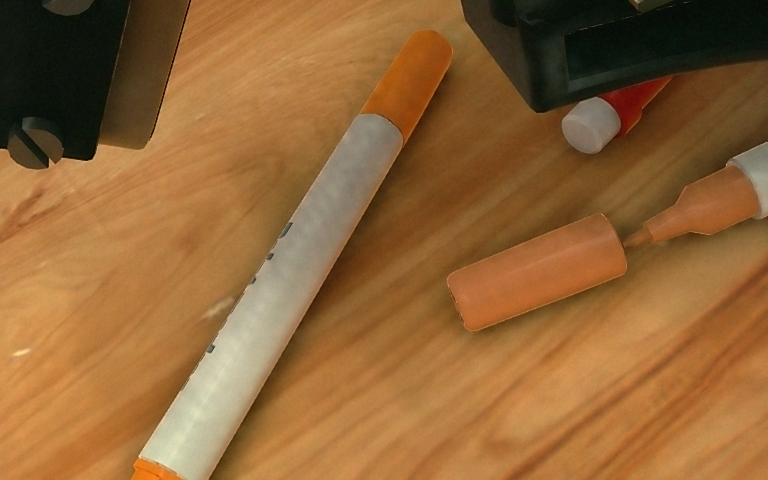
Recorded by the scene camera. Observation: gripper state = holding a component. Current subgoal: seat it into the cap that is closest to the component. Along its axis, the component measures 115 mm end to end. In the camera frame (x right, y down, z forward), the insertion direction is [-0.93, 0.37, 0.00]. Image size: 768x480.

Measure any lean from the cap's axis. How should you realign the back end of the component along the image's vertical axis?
Tilt it down
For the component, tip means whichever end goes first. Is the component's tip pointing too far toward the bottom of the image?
Yes
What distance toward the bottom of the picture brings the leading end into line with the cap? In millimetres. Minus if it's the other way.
-1
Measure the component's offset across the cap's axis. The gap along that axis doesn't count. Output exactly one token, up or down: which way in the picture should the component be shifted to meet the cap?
up
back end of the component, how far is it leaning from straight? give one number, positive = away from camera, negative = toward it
-5°
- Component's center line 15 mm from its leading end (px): [697, 210]
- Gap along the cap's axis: 2 mm
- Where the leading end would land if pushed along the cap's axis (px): [611, 249]
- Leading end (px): [623, 245]
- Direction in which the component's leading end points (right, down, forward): [-0.90, 0.43, 0.08]
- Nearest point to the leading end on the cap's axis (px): [624, 238]
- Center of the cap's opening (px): [611, 243]
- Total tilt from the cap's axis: 6°
